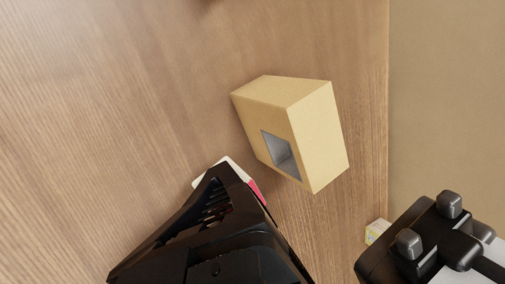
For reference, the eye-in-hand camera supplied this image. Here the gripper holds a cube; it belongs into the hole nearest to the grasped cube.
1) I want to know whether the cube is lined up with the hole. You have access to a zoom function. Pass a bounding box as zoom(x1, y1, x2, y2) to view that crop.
zoom(210, 80, 320, 190)
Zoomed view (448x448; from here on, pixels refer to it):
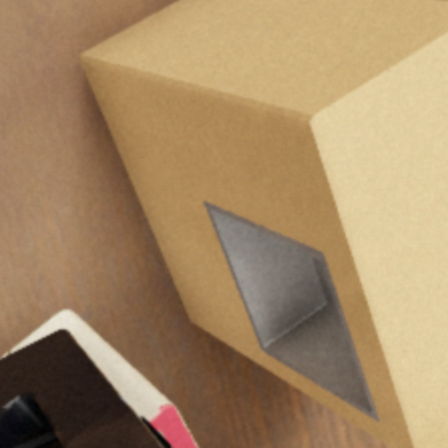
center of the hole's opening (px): x=288, y=307
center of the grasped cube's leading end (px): x=150, y=404
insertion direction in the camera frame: [0.80, -0.51, 0.31]
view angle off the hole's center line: 68°
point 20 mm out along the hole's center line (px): x=195, y=371
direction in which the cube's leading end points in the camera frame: [0.76, -0.61, 0.24]
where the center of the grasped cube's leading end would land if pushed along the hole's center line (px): x=289, y=308

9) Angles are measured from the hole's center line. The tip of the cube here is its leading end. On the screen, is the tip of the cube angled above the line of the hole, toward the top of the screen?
Yes

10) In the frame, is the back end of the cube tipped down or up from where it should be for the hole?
down

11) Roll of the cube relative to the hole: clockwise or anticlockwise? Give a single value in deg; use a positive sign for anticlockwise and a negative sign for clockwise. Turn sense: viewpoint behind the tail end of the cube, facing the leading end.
-12

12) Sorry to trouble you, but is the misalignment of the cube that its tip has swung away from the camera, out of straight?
No

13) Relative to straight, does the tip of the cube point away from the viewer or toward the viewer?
toward
